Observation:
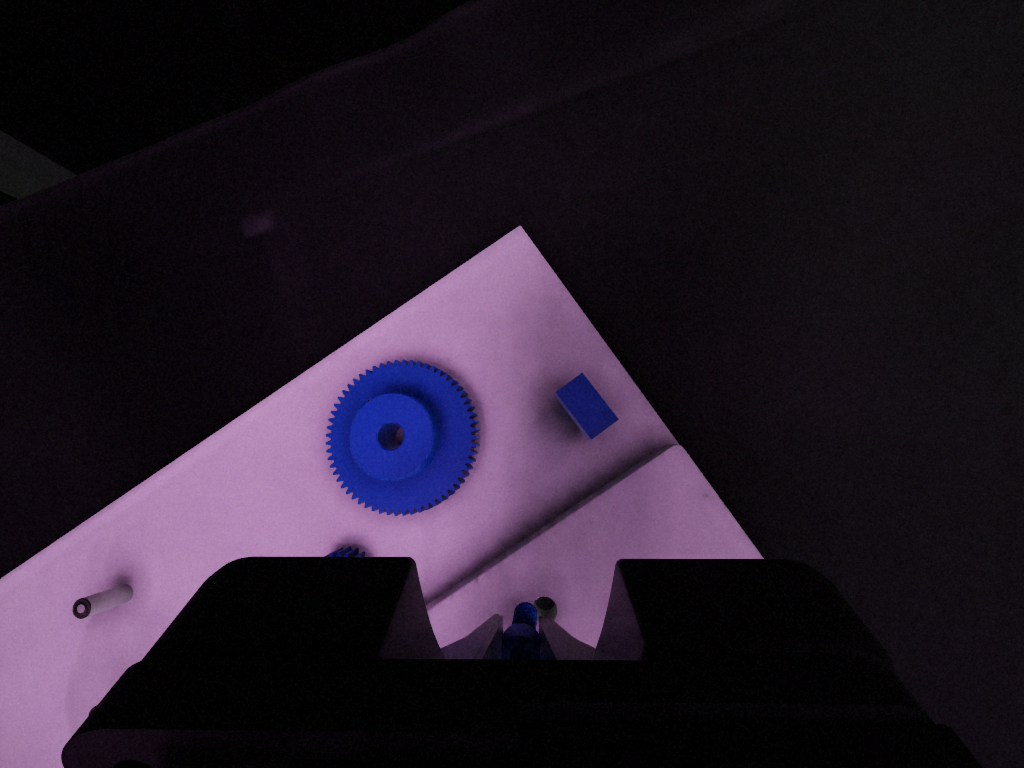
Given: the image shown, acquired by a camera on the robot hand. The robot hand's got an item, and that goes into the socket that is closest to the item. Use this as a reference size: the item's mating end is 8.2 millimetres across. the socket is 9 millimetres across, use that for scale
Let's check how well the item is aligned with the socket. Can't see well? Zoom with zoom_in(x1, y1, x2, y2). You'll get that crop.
zoom_in(480, 560, 580, 660)
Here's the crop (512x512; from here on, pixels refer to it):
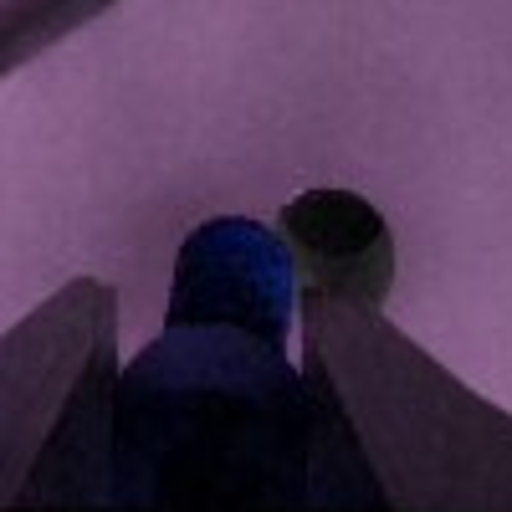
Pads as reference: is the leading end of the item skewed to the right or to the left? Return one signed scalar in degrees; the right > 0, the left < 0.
+5
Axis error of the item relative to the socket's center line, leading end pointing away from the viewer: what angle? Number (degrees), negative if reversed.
-6
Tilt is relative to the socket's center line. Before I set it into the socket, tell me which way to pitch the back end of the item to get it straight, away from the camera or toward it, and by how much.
Toward the camera by 6°
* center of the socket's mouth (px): [329, 256]
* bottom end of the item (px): [234, 273]
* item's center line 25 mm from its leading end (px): [203, 473]
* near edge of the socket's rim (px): [338, 190]
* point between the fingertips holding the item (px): [199, 341]
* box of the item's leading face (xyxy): [175, 212, 294, 333]
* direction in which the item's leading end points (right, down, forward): [0.10, 0.03, 0.99]
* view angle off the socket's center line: 19 degrees
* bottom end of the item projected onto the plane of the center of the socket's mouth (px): [241, 238]
